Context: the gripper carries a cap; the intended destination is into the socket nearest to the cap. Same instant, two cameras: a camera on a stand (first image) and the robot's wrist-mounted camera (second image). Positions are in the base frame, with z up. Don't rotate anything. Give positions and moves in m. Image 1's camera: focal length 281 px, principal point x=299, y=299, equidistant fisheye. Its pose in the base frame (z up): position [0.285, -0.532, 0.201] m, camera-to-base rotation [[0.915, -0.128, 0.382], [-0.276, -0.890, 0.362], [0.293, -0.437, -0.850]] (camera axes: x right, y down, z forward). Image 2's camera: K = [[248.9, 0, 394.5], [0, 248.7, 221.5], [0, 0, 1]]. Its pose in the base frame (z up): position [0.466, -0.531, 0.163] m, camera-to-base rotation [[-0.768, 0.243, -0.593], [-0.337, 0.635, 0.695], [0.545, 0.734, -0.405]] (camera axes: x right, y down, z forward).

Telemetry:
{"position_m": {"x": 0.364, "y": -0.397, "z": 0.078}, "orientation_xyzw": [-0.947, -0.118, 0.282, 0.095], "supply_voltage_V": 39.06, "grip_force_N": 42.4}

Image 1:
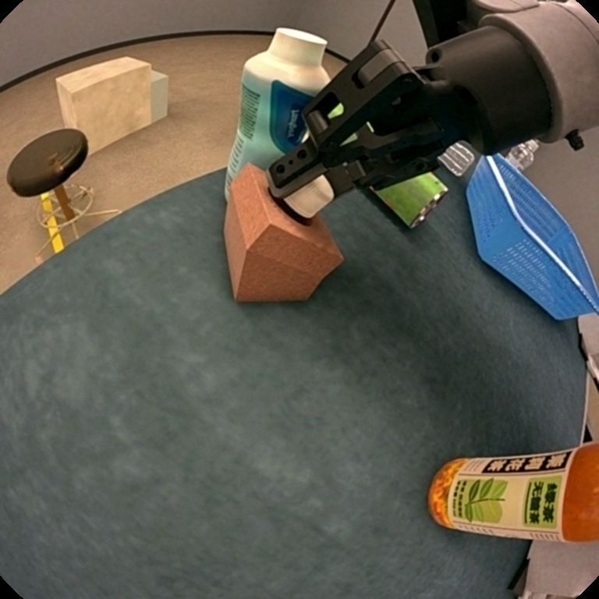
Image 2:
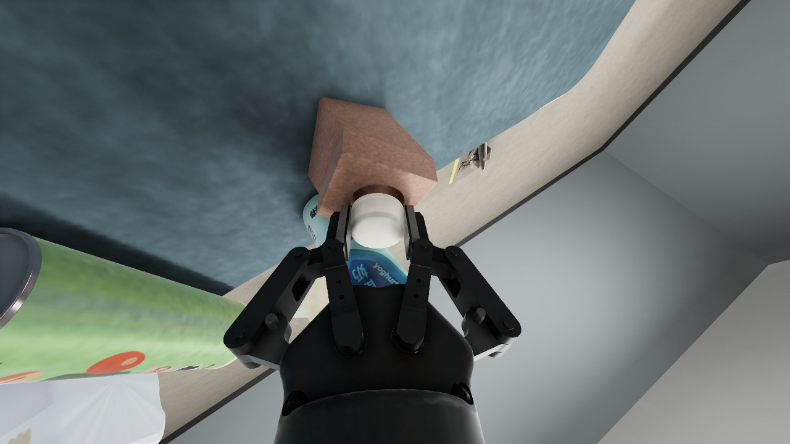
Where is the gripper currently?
{"x": 0.364, "y": -0.397, "z": 0.078}
